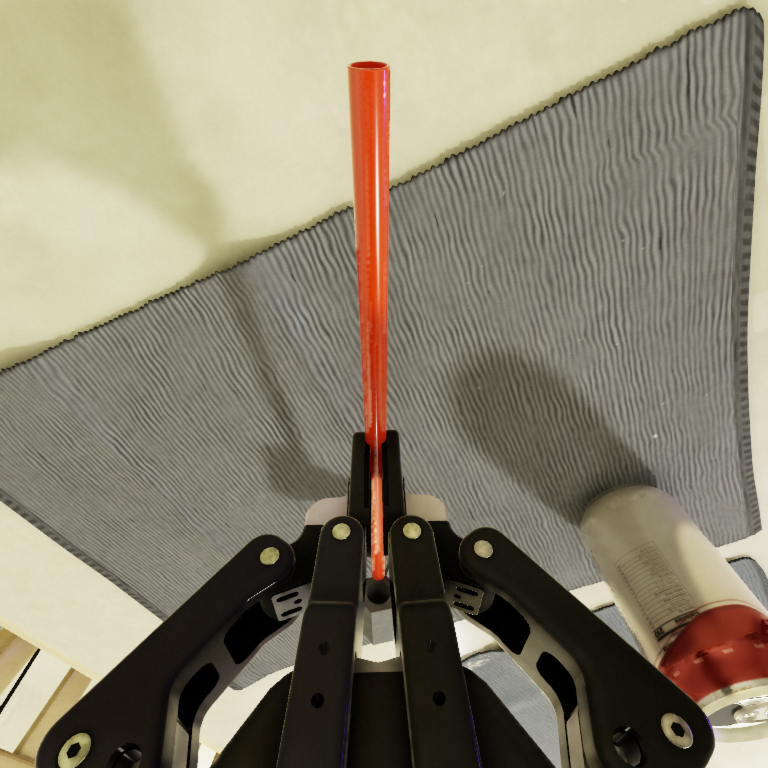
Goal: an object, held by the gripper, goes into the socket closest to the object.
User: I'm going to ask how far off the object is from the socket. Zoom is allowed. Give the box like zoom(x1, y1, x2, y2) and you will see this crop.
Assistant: zoom(320, 510, 430, 620)
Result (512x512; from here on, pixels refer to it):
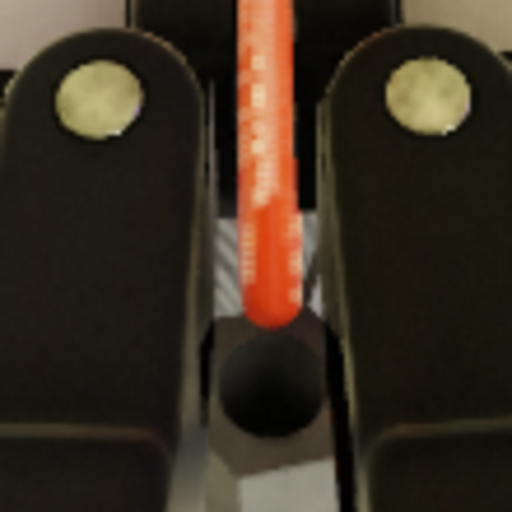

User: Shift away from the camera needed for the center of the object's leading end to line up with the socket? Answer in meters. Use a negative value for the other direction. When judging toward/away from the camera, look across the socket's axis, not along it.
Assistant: -0.0092

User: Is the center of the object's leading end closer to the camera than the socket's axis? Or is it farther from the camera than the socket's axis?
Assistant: farther

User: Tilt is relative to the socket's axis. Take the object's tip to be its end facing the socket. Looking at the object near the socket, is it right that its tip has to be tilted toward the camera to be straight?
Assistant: Yes

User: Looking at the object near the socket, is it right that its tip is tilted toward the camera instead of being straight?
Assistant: No

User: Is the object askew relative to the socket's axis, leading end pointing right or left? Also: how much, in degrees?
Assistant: left, 0.3°

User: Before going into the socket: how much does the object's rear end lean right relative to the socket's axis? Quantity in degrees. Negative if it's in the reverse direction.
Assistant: 0.3

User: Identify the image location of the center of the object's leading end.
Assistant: (271, 296)

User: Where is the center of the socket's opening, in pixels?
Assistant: (272, 385)

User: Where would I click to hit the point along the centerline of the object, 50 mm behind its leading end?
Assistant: (267, 110)

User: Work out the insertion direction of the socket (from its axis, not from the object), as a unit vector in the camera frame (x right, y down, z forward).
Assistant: [0.01, 0.86, 0.52]

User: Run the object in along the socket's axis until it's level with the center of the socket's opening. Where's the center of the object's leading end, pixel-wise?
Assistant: (271, 313)
